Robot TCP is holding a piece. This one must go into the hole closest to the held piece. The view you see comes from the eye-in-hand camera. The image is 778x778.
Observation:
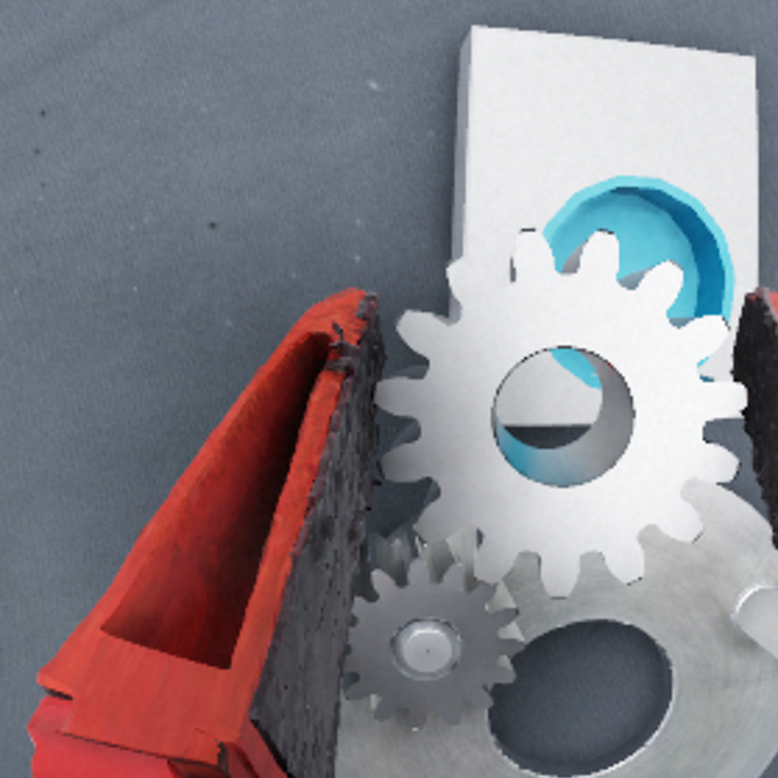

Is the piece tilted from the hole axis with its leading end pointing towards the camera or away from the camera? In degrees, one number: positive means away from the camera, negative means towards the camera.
11
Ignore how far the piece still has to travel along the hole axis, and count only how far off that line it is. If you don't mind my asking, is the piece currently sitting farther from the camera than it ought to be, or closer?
closer
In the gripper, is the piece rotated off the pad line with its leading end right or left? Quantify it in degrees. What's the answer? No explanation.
0 deg
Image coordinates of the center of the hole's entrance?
(637, 285)
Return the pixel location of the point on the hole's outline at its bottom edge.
(617, 383)
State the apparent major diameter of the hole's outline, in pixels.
197 px
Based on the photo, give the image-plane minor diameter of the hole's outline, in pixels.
183 px
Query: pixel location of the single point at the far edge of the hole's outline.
(724, 303)
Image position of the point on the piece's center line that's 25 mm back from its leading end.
(563, 417)
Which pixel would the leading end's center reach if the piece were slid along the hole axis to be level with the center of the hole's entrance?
(476, 354)
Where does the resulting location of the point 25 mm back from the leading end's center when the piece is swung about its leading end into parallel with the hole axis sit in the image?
(603, 428)
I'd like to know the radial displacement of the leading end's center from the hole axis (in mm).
39.4 mm
